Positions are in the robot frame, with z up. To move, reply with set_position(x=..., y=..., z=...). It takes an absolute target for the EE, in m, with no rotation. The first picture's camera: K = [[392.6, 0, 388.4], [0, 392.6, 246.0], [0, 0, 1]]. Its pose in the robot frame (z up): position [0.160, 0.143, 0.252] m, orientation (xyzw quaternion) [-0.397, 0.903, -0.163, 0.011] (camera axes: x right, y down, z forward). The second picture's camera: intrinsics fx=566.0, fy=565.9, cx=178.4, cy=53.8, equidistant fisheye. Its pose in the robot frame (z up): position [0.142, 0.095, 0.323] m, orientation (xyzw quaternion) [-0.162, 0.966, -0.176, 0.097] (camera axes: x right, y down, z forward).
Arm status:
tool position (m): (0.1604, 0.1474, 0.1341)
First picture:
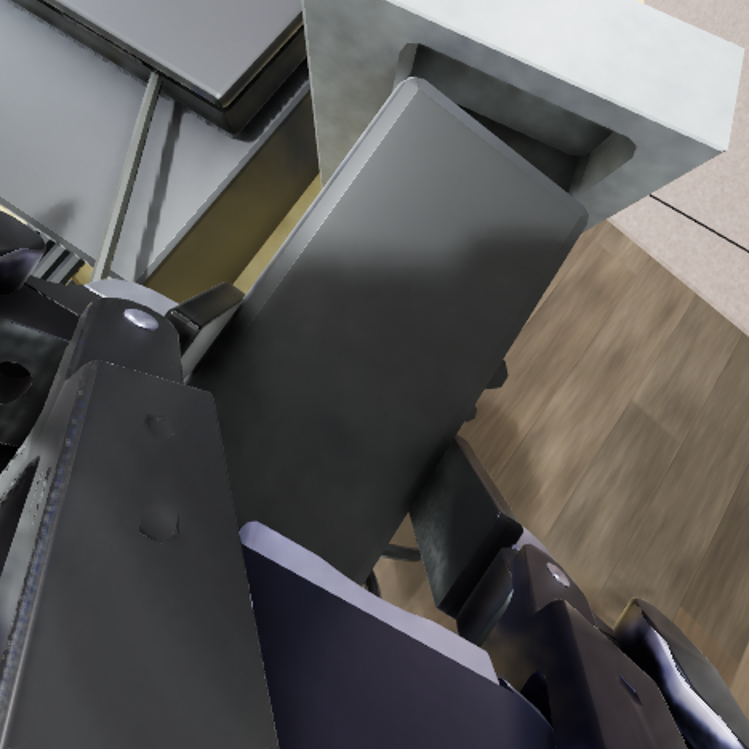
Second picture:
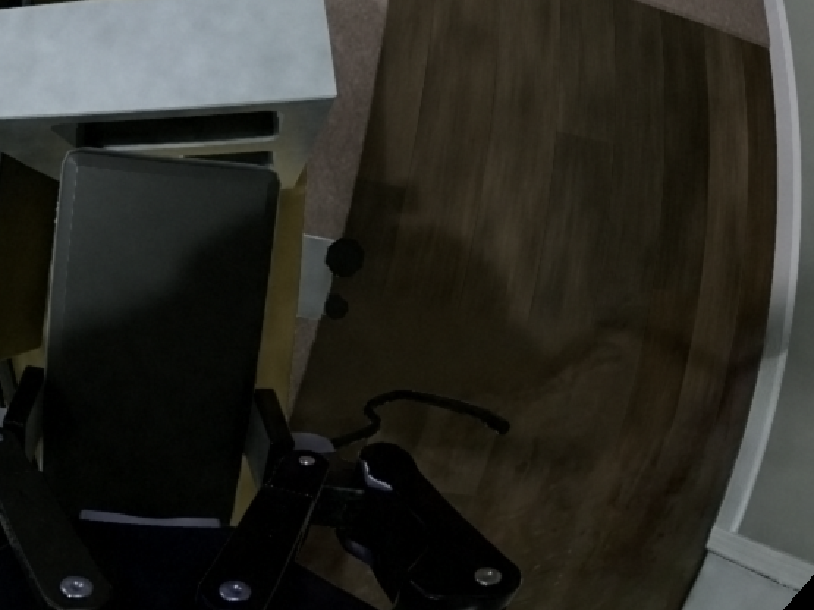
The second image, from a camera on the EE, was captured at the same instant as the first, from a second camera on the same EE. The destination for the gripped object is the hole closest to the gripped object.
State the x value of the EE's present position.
0.1604 m
